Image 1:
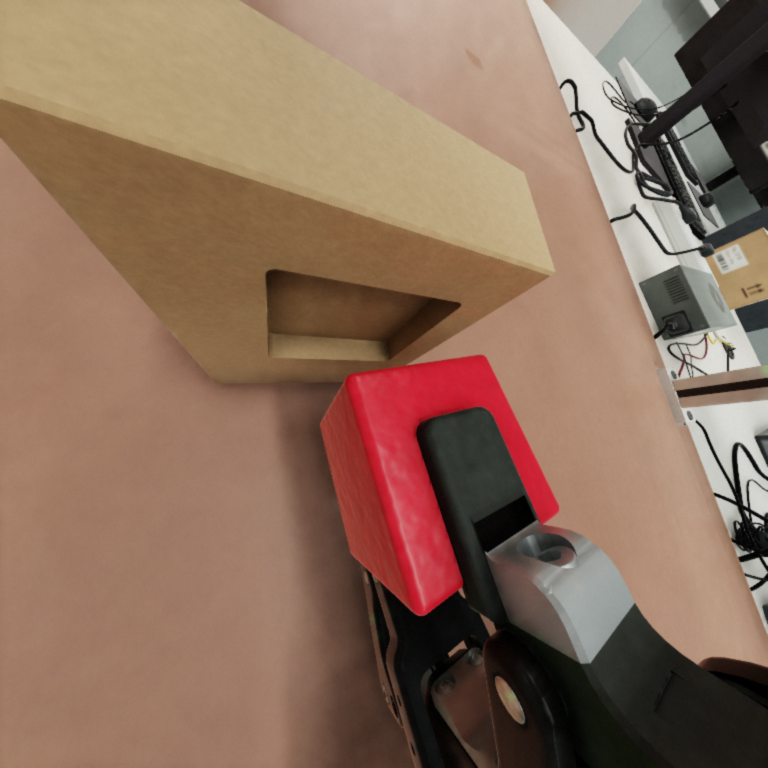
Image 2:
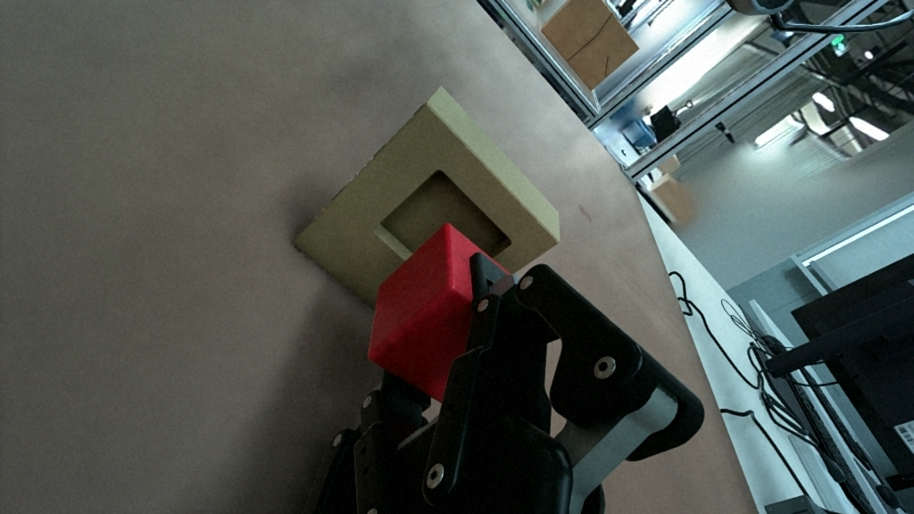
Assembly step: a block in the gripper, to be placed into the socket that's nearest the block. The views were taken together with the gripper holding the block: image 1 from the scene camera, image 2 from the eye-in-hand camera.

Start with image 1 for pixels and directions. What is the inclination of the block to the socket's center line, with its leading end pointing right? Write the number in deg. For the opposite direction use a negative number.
-11

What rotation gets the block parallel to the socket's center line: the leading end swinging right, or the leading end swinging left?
right

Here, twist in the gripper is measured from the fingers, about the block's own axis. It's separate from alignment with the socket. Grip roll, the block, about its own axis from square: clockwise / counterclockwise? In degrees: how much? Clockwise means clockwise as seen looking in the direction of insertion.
0 deg

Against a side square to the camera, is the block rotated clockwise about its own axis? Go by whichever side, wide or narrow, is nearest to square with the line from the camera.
yes

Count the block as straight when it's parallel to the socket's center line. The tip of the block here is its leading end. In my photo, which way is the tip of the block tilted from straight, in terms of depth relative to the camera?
Away from the camera

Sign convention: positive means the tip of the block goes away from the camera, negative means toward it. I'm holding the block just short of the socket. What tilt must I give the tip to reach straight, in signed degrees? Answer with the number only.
-5

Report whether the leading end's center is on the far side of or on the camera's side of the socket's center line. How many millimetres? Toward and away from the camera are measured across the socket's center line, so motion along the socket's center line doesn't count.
far side, 10.9 mm

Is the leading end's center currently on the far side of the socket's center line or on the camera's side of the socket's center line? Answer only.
far side

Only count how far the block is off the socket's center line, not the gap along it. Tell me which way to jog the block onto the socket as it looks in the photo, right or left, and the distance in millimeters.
Left, 11.9 millimeters

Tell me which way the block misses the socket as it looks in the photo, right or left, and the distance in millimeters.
Right, 11.9 millimeters

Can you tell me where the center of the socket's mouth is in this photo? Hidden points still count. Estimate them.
[352, 334]

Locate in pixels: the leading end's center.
[393, 390]

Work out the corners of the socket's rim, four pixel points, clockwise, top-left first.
[264, 267], [464, 303], [387, 361], [268, 357]

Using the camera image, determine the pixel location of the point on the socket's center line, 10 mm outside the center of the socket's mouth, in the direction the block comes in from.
[355, 362]

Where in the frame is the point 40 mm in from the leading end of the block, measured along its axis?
[433, 505]

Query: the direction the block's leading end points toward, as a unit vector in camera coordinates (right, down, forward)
[-0.31, -0.91, 0.28]

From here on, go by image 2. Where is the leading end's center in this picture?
[449, 282]

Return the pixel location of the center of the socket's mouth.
[440, 236]

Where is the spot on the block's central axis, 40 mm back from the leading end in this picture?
[452, 339]

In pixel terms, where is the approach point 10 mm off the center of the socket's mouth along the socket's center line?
[437, 246]

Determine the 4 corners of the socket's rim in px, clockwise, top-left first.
[371, 230], [439, 167], [513, 242], [442, 294]

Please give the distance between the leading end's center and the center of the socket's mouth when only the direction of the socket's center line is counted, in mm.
18.7 mm

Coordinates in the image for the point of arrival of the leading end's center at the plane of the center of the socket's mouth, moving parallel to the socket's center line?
[455, 261]

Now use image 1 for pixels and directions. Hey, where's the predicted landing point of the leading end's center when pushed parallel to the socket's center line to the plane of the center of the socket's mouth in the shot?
[387, 343]

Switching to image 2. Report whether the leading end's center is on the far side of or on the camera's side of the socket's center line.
far side

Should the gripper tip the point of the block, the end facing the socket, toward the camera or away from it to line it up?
Toward the camera

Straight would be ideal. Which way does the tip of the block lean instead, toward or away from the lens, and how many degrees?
Away from the lens, 4°
